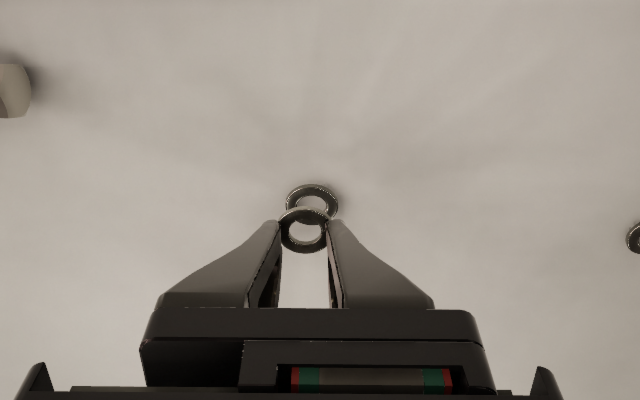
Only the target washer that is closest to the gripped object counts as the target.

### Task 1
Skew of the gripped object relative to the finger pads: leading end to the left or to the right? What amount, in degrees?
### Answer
Hard to tell from this view: probably between 28° left and 12° right. I'd look again from closer, or from another side.
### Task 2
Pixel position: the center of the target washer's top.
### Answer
(311, 207)
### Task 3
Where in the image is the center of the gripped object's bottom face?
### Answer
(305, 228)
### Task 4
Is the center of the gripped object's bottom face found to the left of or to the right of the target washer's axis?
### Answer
Left
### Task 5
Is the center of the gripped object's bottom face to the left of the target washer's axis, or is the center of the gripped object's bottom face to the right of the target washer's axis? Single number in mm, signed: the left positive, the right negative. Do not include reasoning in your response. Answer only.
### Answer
2
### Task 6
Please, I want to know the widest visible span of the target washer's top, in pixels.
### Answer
53 px
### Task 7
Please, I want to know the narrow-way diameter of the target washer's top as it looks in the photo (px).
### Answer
39 px
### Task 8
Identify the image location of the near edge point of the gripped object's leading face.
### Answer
(306, 205)
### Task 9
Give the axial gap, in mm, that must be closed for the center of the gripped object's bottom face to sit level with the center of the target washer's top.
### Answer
20 mm
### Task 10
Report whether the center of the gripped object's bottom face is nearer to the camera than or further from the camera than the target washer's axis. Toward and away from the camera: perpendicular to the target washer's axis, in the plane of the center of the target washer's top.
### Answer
Nearer
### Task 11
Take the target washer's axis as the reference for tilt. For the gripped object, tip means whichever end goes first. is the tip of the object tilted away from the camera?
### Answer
yes
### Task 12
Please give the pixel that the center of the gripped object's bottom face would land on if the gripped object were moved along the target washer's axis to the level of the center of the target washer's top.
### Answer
(307, 189)
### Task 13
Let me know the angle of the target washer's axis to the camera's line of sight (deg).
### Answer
43°
